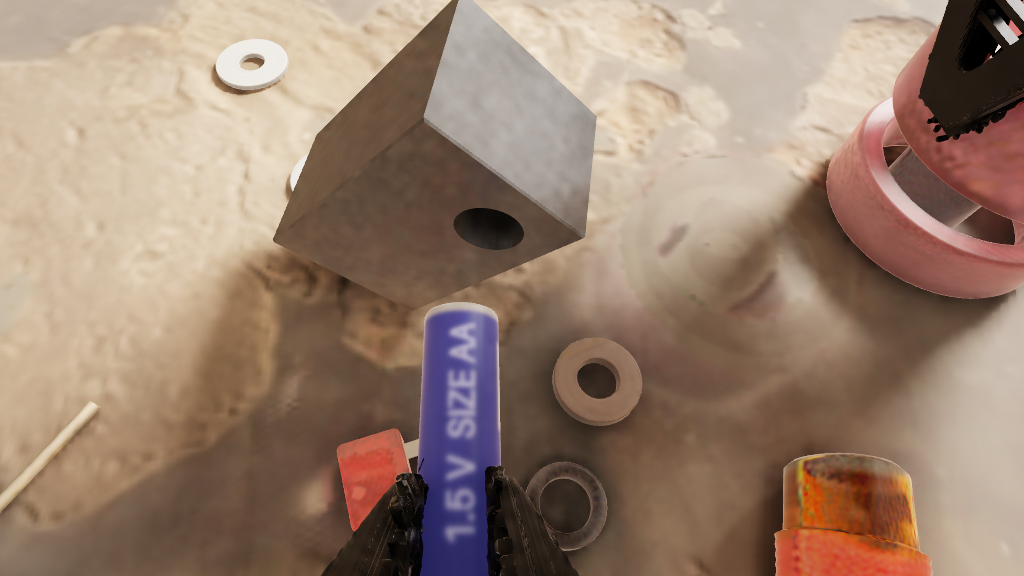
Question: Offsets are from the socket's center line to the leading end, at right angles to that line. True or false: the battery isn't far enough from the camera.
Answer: False

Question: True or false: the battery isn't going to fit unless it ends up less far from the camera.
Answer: True

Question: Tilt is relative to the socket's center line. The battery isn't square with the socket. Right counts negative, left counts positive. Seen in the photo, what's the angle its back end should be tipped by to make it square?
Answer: 10°

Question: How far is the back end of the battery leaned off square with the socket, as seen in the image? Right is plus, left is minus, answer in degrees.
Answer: 10°

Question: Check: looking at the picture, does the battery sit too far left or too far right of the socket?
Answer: Too far left

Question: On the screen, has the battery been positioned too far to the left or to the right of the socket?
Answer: It has been positioned too far to the left.

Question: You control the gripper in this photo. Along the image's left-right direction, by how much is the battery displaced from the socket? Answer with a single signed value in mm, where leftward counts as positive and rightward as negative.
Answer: +2.2 mm
